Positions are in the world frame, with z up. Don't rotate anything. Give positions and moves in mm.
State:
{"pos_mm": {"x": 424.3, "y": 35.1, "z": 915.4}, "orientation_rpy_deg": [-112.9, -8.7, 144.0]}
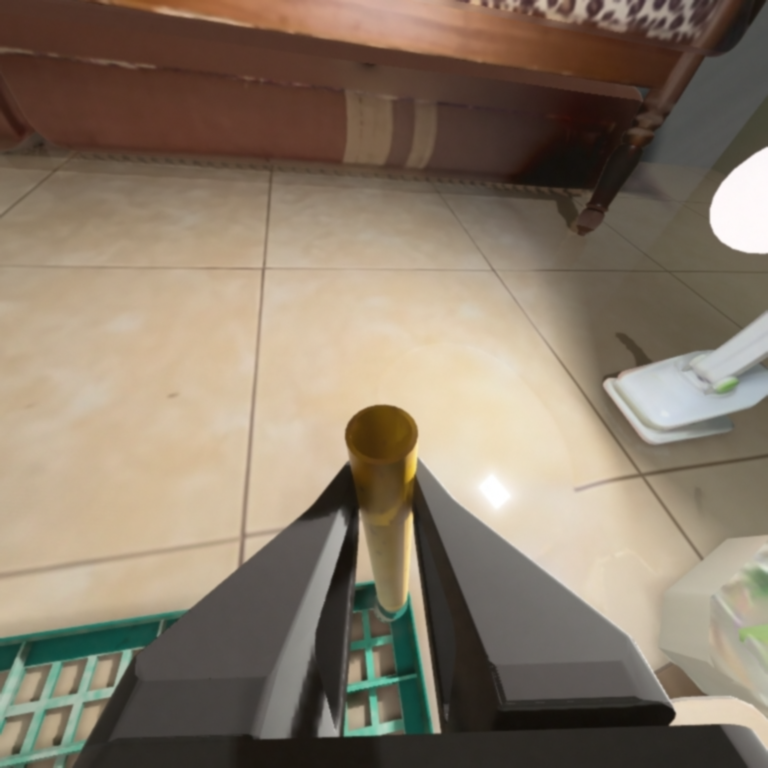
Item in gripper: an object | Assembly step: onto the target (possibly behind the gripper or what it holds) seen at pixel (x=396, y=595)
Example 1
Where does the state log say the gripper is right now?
{"x": 424.3, "y": 35.1, "z": 915.4}
